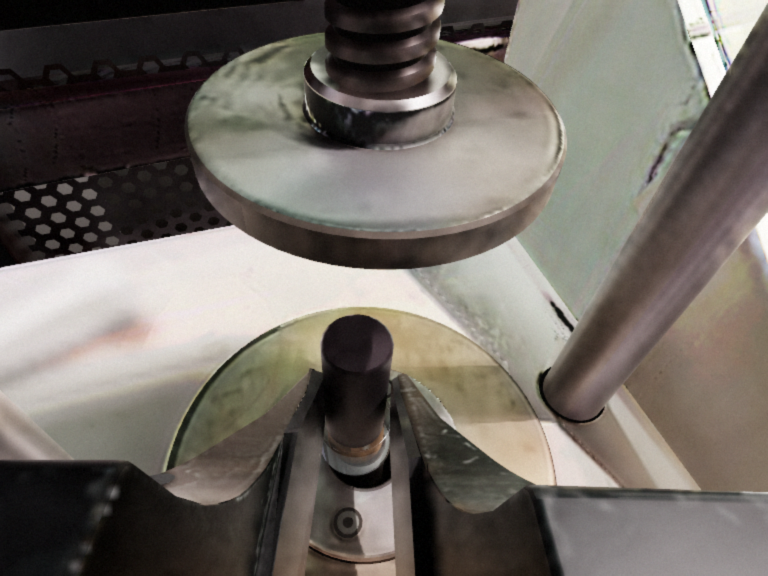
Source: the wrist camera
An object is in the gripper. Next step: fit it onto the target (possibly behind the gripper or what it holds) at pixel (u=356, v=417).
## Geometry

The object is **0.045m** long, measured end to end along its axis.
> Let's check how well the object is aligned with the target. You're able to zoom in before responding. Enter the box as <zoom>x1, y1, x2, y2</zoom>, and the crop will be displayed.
<zoom>230, 270, 470, 510</zoom>
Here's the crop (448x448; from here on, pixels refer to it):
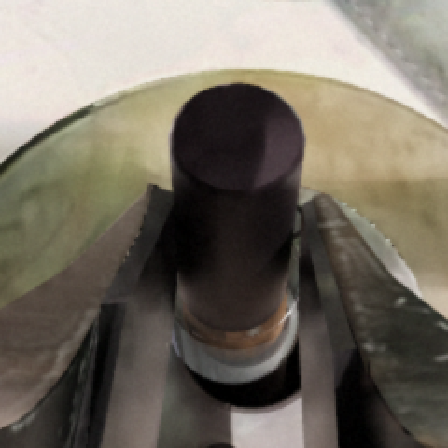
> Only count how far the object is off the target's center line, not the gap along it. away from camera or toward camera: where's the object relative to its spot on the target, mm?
toward camera, 2.2 mm
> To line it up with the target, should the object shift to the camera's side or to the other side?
the other side
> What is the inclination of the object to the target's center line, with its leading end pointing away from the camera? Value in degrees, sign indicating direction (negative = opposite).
1.3
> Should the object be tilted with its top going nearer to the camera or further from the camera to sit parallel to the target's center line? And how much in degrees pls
1.3° further
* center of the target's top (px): [235, 276]
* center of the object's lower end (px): [233, 282]
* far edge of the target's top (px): [236, 213]
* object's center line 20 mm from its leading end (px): [234, 225]
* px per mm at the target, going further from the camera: 5.5
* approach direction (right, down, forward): [-0.05, 0.65, 0.76]
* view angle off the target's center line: 25.9°
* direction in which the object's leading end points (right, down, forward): [-0.06, 0.63, 0.77]
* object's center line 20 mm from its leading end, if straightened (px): [234, 222]
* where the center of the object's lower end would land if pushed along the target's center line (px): [233, 288]
